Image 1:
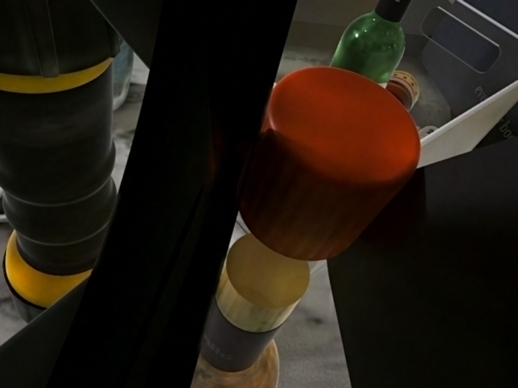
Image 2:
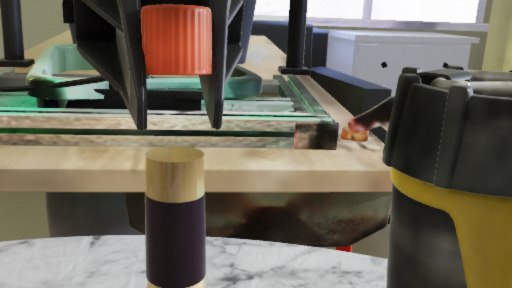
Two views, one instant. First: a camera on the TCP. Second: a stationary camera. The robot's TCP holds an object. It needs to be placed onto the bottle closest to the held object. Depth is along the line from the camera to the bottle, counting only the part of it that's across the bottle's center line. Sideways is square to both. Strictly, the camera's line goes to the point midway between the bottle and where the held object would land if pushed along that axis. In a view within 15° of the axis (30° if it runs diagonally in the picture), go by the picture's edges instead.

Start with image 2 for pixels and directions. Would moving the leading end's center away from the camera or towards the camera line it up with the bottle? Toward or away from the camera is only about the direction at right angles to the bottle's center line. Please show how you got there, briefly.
Image 2: leading end at (177, 73), bottle at (174, 153)
Image 1: leading end at (299, 201), bottle at (268, 267)
Let g be the gap along the axis, d the offset away from image 2's camera, and s the offset to the right in image 2
s ≈ 1.0 mm
In image 2 it looks 27.2 mm out along the axis: 0.96 g + 0.28 d = 27.2
In image 1 it looks 13.0 mm out along the axis: 0.54 g - 0.82 d - 0.17 s = 13.0
Solving: g = 27.7 mm, d = 2.2 mm
Answer: Towards
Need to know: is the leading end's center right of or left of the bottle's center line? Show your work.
Leading end at (177, 73), bottle at (174, 153)
Gap along the axis ≈ 27.7 mm
Pushed straight on, it lands at (177, 151)
Its miss has a component of 2.9 px right
Scale that way ≈ 2.87 px/mm
Offset = 2.9 / 2.87 = 1.0 mm
Answer: Right
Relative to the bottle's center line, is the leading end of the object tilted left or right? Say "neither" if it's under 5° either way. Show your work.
Leading end at (177, 73)
20 mm back along its center line: (176, 13)
If it were straight, that would be at (177, 13)
The difference has a component of 1.3 px left
At about 3.05 px/mm, that's 1.3 / 3.05 = 0.4 mm
Its upper end leans asin(0.4 / 20) = 1° that way, so its leading end points right
Answer: neither
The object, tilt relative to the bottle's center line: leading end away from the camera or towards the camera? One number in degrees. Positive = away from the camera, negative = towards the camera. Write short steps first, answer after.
If it were straight, the object would be seen about 82° from end-on
It's seen about 87° from end-on
Its upper end leans 87 - 82 = 5° away from the camera, so its leading end points towards the camera
Answer: -5
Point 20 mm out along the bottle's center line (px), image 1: (294, 218)
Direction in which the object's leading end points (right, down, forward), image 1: [-0.23, 0.54, 0.81]
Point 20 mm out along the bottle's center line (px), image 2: (174, 97)
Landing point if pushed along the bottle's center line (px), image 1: (262, 273)
